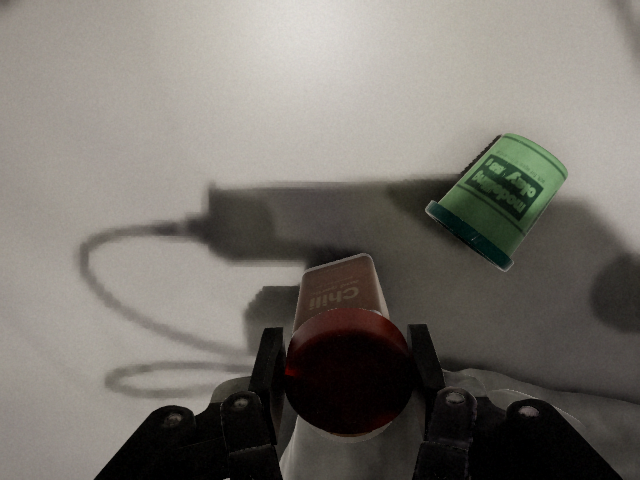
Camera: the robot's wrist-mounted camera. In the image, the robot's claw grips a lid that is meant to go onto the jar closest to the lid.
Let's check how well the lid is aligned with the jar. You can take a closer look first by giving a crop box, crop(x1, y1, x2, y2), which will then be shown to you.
crop(90, 100, 470, 480)
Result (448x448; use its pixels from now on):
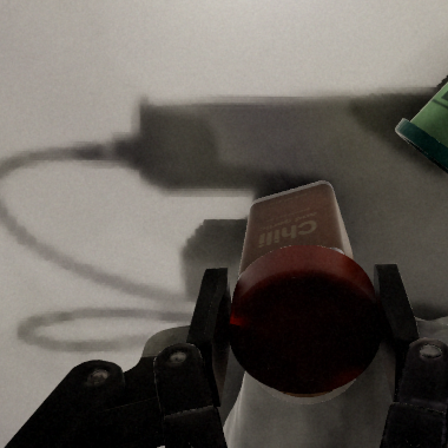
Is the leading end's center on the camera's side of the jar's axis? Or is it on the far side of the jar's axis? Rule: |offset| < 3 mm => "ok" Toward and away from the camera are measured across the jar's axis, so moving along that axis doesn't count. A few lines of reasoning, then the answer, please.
Leading end at (303, 305), jar at (305, 358)
Gap along the axis ≈ 7.6 mm
Pushed straight on, it lands at (303, 293)
Its miss has a component of 65.0 px towards the camera
Scale that way ≈ 2.64 px/mm
Offset = 65.0 / 2.64 = 24.6 mm
Final answer: Camera's side
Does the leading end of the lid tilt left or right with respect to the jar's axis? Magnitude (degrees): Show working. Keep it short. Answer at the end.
Leading end at (303, 305)
10 mm back along its center line: (304, 326)
If it were straight, that would be at (304, 324)
The difference has a component of 0.1 px left
At about 3.42 px/mm, that's 0.1 / 3.42 = 0.0 mm
Its tail end leans asin(0.0 / 10) = 0° that way
Final answer: 0°
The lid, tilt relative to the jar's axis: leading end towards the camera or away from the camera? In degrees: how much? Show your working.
If it were straight, the lid would be seen about 32° from end-on
It's seen about 36° from end-on
Its tail end leans 36 - 32 = 4° away from the camera, so its leading end points towards the camera
Final answer: Towards, 4°
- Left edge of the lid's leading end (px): (232, 306)
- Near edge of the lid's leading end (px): (302, 243)
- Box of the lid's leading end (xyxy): [232, 243, 376, 362]
